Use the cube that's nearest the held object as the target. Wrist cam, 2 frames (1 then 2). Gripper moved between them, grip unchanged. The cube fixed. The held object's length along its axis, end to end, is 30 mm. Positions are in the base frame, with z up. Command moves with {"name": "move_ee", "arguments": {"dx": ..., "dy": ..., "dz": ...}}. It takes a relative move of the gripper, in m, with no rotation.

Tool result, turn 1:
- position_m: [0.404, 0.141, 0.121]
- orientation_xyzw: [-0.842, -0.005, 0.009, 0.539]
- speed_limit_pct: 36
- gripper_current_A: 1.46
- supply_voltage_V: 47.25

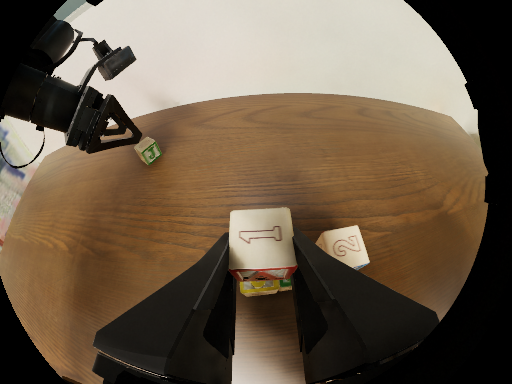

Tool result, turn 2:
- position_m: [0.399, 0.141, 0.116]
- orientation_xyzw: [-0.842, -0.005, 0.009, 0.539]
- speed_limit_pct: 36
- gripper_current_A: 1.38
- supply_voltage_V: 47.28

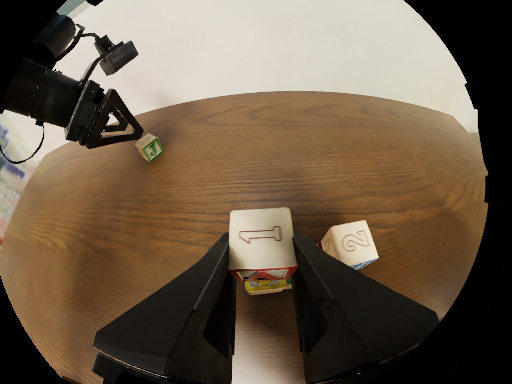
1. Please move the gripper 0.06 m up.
{"name": "move_ee", "arguments": {"dx": 0.000, "dy": 0.000, "dz": 0.060}}
